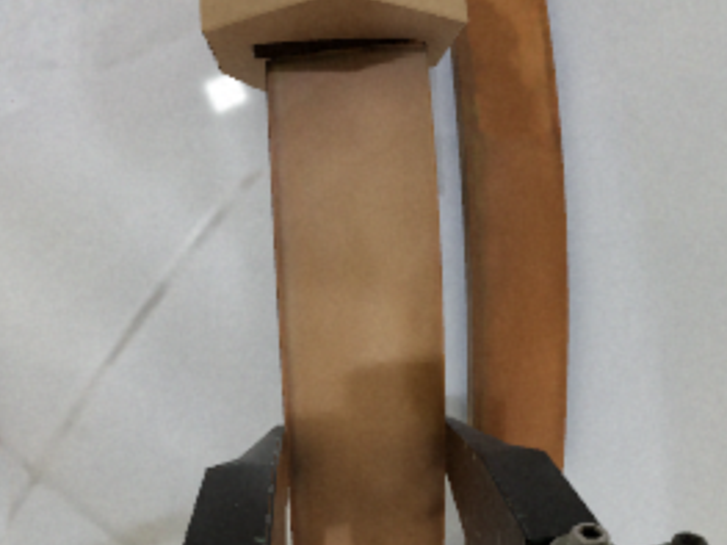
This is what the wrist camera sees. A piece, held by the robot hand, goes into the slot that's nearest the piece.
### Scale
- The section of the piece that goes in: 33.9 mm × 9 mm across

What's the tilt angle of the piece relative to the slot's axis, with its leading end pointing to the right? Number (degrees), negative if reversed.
0
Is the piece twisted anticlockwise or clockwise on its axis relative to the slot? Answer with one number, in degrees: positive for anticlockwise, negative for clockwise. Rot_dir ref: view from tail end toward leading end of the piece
9
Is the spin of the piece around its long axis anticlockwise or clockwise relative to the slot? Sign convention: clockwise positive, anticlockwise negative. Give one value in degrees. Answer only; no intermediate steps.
-9
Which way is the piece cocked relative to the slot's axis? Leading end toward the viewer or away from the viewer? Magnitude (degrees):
3 degrees away
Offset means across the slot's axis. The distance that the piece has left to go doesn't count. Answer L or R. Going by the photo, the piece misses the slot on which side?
R
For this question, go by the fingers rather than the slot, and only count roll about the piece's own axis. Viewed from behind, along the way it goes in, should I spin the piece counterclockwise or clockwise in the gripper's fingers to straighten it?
clockwise
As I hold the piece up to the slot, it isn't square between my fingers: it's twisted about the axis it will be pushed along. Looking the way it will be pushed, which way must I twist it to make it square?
Clockwise
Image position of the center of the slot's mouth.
(333, 46)
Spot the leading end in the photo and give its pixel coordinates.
(346, 53)
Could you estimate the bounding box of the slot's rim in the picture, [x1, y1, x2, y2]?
[249, 37, 417, 59]
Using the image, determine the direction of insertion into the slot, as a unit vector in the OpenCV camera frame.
[-0.06, -0.96, -0.26]
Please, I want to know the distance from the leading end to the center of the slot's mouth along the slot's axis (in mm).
1.7
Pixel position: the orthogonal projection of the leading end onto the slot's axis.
(333, 53)
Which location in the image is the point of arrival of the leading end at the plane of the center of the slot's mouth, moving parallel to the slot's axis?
(346, 46)
